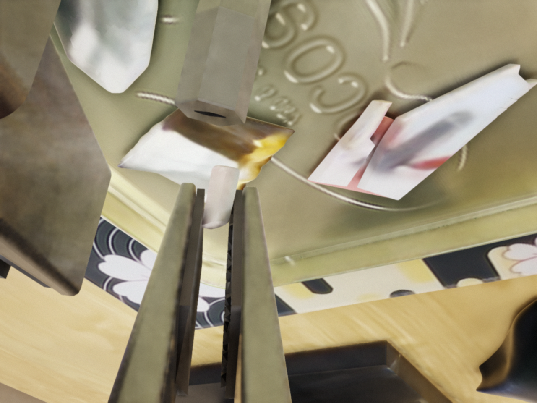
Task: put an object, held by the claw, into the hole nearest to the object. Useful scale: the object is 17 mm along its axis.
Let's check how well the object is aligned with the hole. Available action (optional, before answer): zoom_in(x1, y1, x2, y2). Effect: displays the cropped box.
zoom_in(140, 70, 320, 250)
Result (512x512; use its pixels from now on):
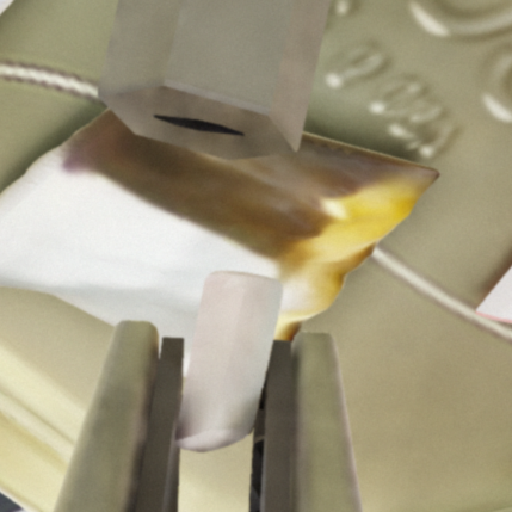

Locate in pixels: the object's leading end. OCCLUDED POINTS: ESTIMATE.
[247, 272]

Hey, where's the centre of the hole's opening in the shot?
[198, 125]

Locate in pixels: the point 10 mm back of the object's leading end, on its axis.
[224, 378]

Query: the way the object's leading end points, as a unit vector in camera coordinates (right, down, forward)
[0.18, -0.95, 0.25]

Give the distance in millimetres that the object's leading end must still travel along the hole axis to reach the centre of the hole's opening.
11.5 mm

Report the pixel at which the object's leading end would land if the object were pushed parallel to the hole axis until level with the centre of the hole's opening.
[273, 152]

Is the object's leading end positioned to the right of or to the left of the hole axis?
right

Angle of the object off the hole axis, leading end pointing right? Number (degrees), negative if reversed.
0

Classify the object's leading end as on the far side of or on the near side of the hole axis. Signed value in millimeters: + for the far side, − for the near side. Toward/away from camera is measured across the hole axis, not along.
2.9

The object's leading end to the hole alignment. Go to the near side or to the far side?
near side

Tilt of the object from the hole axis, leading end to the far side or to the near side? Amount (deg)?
4 degrees to the far side

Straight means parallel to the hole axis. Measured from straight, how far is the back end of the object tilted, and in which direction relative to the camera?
4°, toward the camera
